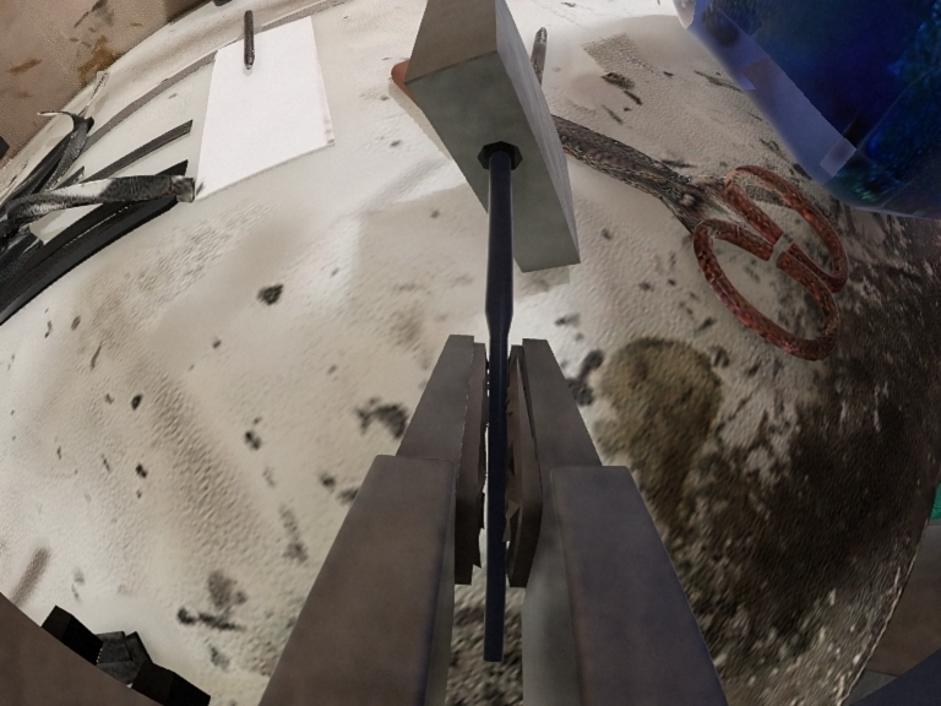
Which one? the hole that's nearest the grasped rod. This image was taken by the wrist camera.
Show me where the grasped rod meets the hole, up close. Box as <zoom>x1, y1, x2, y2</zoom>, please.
<zoom>430, 90, 590, 250</zoom>
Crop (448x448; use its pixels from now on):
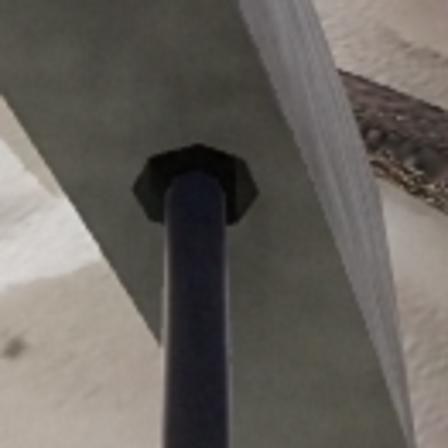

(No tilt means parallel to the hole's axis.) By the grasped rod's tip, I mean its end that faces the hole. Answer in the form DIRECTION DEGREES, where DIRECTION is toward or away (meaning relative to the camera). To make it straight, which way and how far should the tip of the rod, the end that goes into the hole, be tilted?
toward 7.4

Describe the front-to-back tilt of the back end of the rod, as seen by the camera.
Leaning toward the camera

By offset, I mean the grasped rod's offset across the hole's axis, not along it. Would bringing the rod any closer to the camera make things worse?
Yes

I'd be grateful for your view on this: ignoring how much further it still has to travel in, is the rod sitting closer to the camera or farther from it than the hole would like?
closer
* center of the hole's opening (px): (195, 190)
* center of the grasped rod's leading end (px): (195, 194)
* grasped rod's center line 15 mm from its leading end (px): (196, 301)
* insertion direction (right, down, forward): [0.03, -0.93, 0.36]
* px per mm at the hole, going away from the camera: 7.9
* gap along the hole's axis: 2.4 mm
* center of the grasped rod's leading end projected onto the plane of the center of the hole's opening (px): (195, 176)
